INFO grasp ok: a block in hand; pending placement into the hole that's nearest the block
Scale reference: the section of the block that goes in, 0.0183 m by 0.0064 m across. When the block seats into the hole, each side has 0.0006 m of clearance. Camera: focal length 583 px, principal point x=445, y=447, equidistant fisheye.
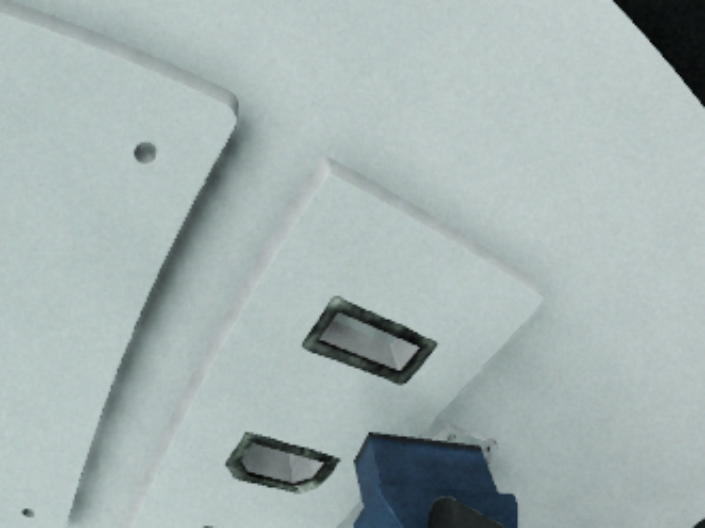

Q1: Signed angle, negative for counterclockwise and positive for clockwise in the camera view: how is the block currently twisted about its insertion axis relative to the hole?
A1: -12.1°
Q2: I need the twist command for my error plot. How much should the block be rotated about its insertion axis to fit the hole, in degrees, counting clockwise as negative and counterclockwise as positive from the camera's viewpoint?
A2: -12.1°
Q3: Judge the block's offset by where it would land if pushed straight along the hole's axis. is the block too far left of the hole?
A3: no
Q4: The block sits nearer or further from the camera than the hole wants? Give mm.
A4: Nearer, 3.4 mm.
